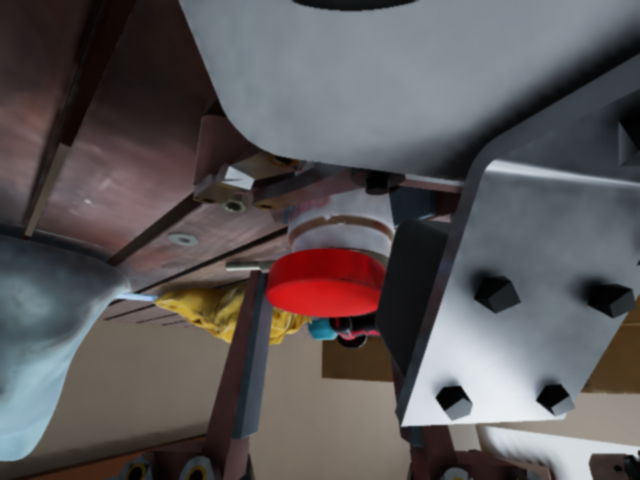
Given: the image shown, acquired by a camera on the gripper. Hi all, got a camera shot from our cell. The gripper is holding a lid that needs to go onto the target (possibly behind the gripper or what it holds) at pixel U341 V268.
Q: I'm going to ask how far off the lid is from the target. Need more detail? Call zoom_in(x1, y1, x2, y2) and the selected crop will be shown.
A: zoom_in(210, 140, 450, 380)
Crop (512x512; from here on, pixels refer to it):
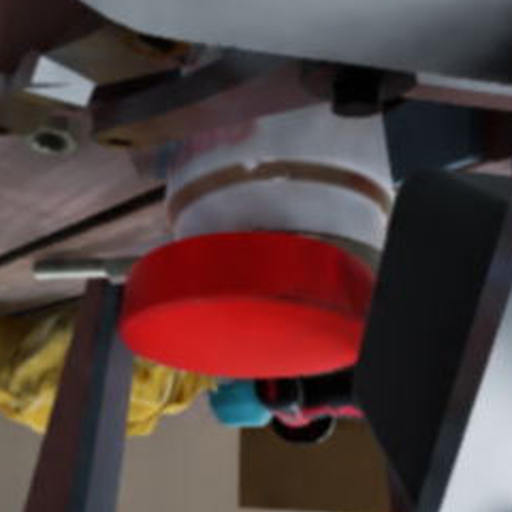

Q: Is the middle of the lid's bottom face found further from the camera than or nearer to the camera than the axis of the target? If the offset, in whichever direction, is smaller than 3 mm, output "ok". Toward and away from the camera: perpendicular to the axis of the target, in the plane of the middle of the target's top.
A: nearer

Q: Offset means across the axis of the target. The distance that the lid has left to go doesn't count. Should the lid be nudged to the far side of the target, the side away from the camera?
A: Yes

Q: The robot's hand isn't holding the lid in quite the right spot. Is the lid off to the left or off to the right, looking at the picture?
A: It's off to the left.

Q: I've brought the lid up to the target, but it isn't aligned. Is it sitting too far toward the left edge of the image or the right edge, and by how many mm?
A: The left edge, 7 mm

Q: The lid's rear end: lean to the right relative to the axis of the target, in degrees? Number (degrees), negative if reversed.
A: -1

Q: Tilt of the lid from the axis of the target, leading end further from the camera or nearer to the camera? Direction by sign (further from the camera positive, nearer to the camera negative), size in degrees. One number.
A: 6

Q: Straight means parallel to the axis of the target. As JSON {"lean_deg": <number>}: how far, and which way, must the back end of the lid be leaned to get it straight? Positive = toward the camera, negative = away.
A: {"lean_deg": -6}
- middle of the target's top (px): [280, 274]
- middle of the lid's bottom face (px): [250, 291]
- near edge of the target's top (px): [282, 231]
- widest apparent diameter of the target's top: 216 px
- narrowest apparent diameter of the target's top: 73 px
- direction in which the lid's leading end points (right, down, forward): [0.02, -0.85, 0.53]
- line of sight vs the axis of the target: 71°
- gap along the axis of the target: 5 mm
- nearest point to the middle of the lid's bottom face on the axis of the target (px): [281, 297]
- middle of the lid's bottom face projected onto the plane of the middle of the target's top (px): [249, 268]
